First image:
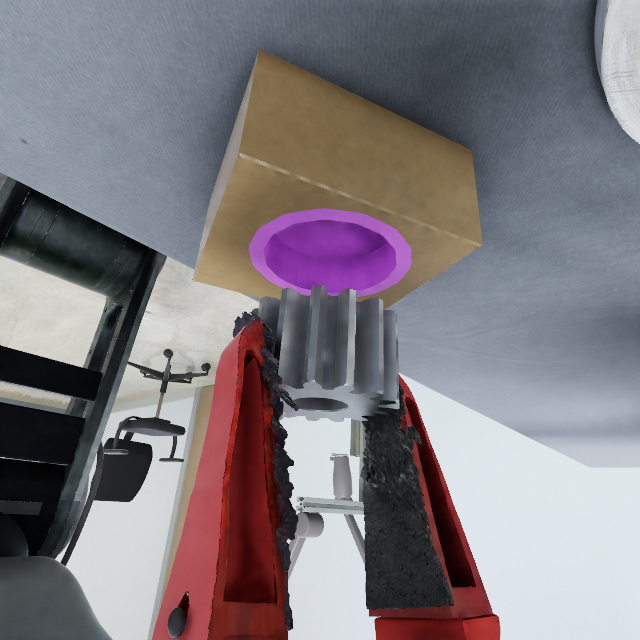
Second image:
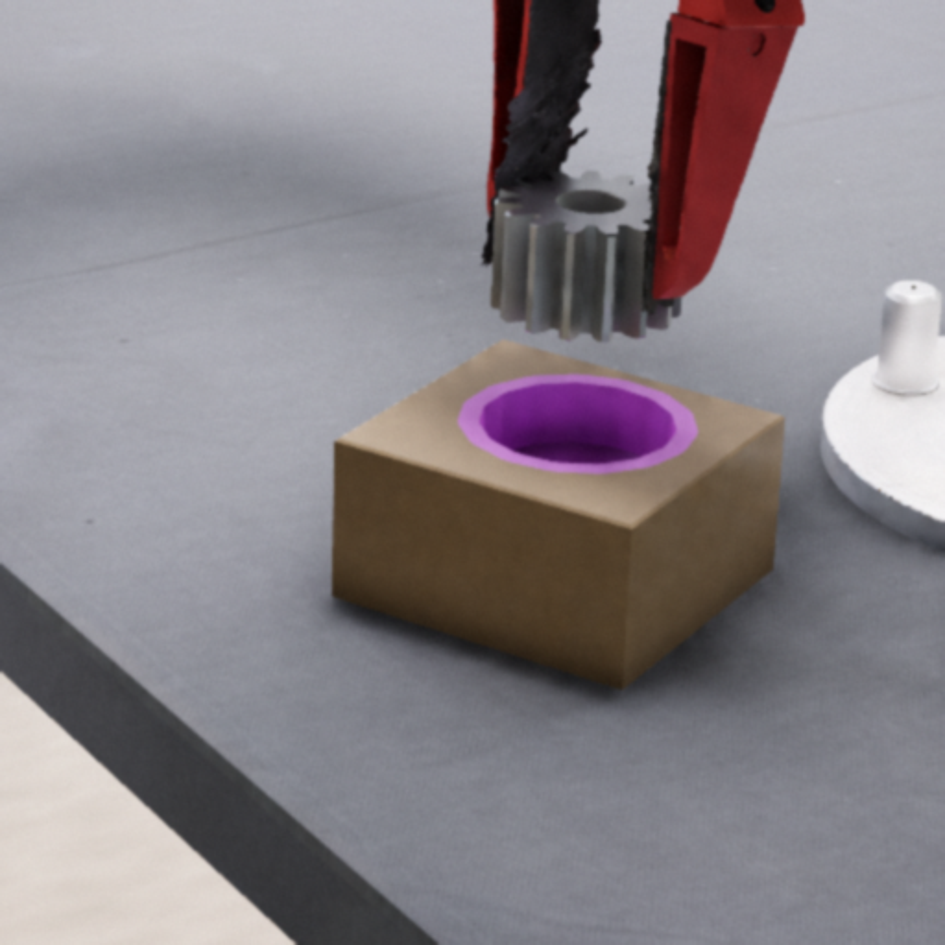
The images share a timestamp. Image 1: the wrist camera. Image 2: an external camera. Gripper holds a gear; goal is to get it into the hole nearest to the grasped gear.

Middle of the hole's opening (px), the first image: (329, 261)
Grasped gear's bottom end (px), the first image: (324, 320)
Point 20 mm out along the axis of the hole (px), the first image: (326, 316)
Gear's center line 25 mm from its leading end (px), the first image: (319, 405)
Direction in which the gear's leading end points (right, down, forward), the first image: [0.06, -0.90, 0.43]
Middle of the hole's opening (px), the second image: (577, 422)
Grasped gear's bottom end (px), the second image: (585, 307)
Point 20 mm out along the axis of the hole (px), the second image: (582, 340)
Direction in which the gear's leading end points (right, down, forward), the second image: [-0.04, 0.91, 0.41]
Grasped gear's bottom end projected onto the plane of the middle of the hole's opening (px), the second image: (580, 409)
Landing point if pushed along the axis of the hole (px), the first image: (329, 249)

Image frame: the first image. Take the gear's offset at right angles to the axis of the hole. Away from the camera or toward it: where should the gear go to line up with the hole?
Away from it

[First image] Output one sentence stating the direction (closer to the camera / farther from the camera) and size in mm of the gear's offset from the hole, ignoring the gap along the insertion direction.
The gear is 7.1 mm closer to the camera.

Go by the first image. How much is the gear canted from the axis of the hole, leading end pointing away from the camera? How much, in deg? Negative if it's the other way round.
1
